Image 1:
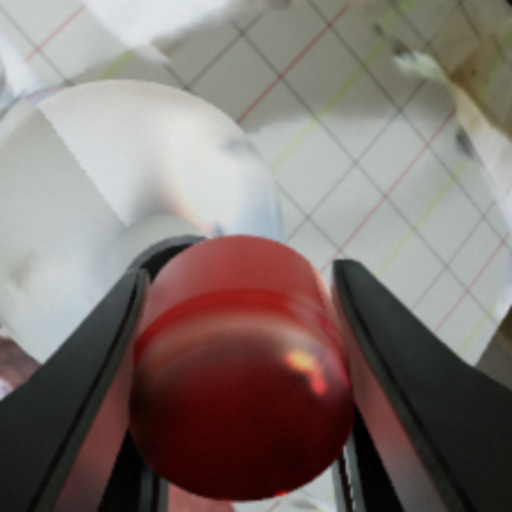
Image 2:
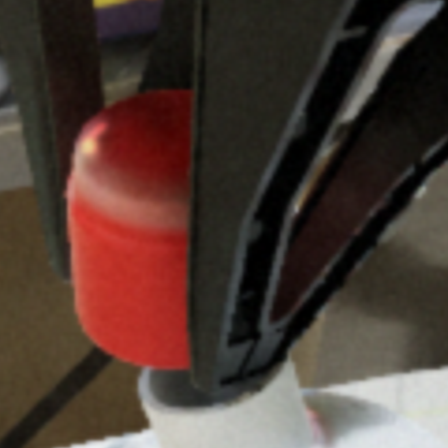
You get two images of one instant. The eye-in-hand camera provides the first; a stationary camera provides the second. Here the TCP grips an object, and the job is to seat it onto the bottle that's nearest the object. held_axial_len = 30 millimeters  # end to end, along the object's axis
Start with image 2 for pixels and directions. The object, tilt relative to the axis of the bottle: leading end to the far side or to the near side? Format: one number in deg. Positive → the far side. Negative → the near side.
15
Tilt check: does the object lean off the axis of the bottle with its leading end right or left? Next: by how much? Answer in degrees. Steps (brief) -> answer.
Leading end at [172, 305]
30 mm back along its center line: [170, 136]
If it were straight, that would be at [108, 121]
The difference has a component of 53.2 px right
At about 7.69 px/mm, that's 53.2 / 7.69 = 6.9 mm
Its rear end leans asin(6.9 / 30) = 13° that way, so its leading end points left
=> left, 13°
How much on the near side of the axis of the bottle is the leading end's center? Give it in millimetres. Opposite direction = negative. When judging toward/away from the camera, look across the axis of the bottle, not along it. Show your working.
Image 2: leading end at [172, 305], bottle at [211, 367]
Image 1: leading end at [238, 317], bottle at [185, 301]
Let g be the gap along the axis, d the offset away from image 2's camera, and s the offset to the right in image 2
s ≈ -2.3 mm
In image 2 it looks 10.3 mm out along the axis: 0.84 g + 0.54 d = 10.3
In image 1 it looks 7.2 mm out along the axis: 0.41 g + 0.83 d + 0.38 s = 7.2
Solving: g = 8.8 mm, d = 5.4 mm
=> -5.4
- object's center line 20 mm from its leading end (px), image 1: [241, 385]
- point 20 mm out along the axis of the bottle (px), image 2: [171, 251]
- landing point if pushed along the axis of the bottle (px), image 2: [189, 354]
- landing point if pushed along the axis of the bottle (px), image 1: [219, 300]
